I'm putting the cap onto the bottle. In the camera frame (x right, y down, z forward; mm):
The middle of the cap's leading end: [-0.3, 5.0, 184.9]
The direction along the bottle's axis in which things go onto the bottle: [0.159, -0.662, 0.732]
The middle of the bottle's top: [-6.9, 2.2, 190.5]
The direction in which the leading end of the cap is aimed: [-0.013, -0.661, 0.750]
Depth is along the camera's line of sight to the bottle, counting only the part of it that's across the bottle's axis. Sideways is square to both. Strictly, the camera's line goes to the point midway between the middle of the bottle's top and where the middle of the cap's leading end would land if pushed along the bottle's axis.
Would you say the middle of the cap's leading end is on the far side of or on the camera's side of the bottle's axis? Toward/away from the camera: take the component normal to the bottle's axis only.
Camera's side
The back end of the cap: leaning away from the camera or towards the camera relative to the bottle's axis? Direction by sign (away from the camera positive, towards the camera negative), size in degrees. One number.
-2.6
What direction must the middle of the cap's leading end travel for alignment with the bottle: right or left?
Left
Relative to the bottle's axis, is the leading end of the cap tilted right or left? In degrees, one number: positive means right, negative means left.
-9.6
